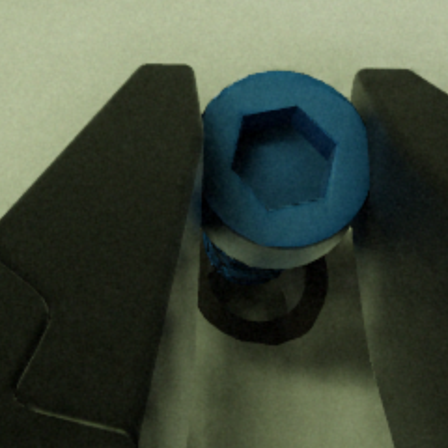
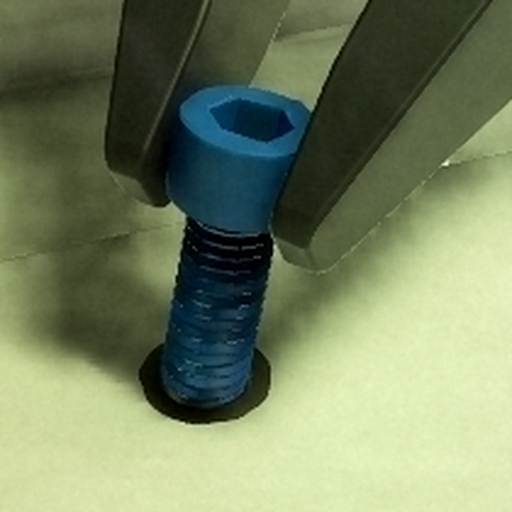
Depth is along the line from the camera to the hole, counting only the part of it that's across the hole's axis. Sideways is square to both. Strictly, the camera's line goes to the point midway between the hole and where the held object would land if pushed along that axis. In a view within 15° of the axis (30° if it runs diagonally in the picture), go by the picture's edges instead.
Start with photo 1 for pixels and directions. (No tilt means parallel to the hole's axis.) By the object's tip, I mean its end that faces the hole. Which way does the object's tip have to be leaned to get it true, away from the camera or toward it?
Toward
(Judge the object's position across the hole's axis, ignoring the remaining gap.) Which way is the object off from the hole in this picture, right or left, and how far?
Left, 1.8 mm
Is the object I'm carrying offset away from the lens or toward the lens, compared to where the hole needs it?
It's offset away from the lens.
